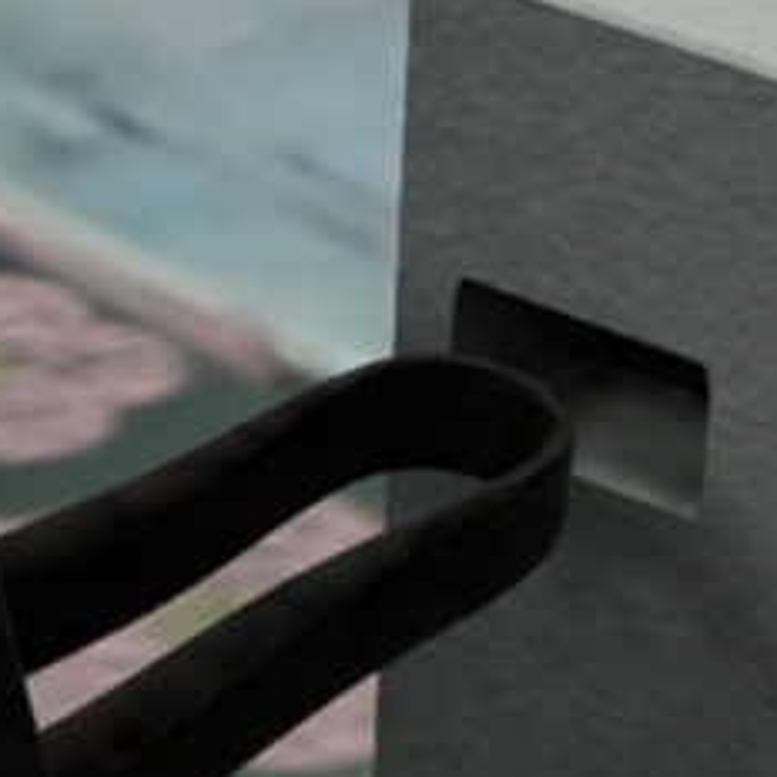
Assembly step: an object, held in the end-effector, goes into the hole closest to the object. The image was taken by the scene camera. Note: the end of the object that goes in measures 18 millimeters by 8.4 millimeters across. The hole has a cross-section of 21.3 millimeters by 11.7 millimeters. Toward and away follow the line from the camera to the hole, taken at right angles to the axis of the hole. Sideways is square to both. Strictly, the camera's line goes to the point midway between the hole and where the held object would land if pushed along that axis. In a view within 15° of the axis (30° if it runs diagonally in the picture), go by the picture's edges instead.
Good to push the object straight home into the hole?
No. Roll the object 6° counterclockwise, as seen from its tail end. Then slide it straight in.
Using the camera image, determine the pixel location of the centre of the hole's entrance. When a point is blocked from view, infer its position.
[577, 397]
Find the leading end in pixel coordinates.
[520, 426]
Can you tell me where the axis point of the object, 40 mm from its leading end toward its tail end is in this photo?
[133, 644]
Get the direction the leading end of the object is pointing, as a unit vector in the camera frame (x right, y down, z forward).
[0.53, -0.34, 0.77]
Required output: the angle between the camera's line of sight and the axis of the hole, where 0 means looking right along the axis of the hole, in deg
42°
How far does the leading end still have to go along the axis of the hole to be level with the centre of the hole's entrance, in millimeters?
6.5 mm
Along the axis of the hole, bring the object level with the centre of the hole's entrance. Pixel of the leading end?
[577, 394]
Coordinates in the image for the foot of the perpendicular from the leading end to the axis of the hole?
[520, 429]
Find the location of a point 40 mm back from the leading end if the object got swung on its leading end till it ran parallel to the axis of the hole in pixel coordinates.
[132, 643]
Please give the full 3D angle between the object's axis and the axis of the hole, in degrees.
0°
